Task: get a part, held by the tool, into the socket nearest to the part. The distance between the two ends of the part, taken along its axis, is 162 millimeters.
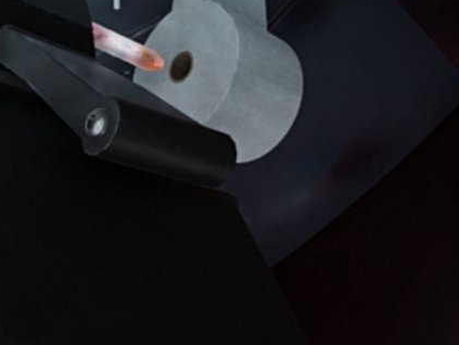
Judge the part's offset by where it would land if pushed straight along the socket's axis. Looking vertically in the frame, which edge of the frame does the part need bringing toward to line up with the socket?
The top edge
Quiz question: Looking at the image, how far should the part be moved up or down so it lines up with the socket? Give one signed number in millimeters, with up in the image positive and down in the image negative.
+2 mm
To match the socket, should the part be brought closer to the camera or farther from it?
Closer
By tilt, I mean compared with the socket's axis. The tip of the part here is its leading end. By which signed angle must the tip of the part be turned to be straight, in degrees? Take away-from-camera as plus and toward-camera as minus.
+10°
